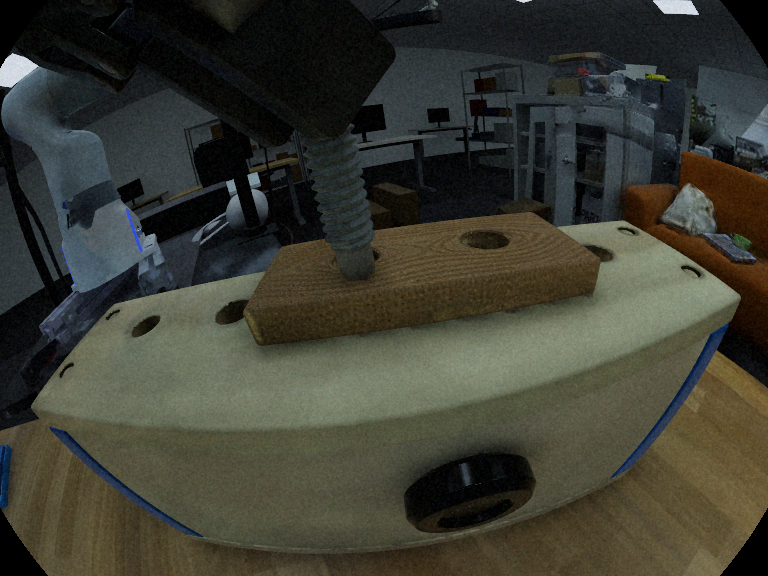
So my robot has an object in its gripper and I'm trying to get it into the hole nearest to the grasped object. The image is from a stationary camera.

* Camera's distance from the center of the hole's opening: 8.2 cm
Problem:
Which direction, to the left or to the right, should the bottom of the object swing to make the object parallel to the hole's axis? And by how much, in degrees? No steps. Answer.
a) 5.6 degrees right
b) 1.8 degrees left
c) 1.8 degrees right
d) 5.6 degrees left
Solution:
b
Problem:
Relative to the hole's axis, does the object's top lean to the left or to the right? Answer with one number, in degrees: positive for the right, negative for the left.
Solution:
-1.8
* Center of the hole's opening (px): [354, 257]
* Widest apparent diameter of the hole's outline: 49 px
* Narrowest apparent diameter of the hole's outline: 20 px
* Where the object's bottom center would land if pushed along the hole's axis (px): [358, 273]
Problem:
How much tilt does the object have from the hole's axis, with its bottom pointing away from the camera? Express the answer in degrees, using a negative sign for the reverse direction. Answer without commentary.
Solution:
2.0
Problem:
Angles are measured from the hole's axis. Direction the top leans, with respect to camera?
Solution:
Toward the camera.
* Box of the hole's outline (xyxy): [330, 247, 379, 269]
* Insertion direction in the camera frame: [0.14, 0.85, 0.50]
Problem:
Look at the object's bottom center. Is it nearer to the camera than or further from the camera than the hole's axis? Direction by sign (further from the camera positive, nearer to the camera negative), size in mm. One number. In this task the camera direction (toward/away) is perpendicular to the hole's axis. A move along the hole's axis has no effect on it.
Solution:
-10
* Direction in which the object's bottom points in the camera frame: [0.16, 0.83, 0.54]
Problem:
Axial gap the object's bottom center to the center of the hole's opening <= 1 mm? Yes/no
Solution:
Yes
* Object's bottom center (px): [358, 272]
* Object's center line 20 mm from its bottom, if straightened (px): [342, 190]
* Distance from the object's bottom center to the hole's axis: 10 mm
